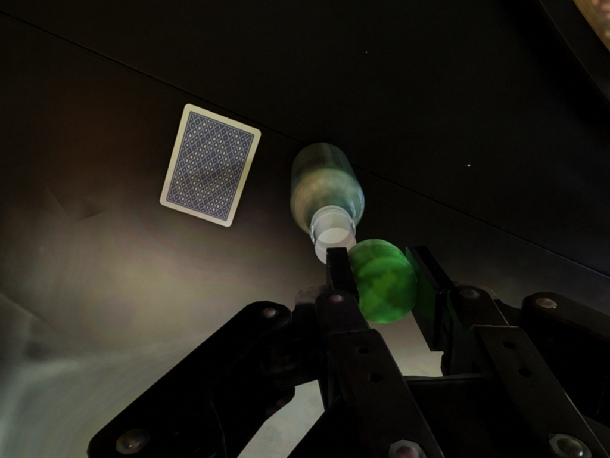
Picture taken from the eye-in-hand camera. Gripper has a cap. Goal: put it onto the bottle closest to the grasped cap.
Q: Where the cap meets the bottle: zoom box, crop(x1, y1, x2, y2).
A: crop(240, 150, 460, 370)
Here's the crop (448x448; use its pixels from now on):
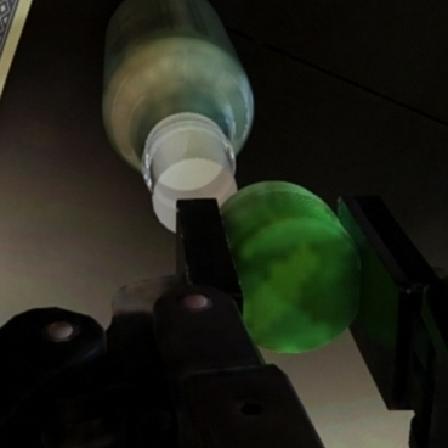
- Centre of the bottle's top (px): (194, 198)
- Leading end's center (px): (270, 243)
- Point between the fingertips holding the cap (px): (275, 245)
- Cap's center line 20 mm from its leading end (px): (290, 281)
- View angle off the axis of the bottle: 24°
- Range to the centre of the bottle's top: 22.2 cm
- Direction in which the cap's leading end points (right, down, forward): [-0.02, -0.24, 0.97]
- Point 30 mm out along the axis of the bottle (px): (205, 254)
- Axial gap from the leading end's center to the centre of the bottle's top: 46 mm
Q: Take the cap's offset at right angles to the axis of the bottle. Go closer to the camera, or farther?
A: Farther.
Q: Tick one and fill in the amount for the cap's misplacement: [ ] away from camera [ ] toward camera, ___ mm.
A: Toward camera, 7 mm
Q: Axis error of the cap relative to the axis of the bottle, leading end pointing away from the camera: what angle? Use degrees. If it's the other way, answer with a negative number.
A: +7
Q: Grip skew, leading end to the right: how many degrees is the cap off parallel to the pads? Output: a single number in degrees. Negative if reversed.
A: 0
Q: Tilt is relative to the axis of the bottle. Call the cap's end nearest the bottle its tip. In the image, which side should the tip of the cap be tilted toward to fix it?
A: Right
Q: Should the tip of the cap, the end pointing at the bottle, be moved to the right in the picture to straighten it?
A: Yes
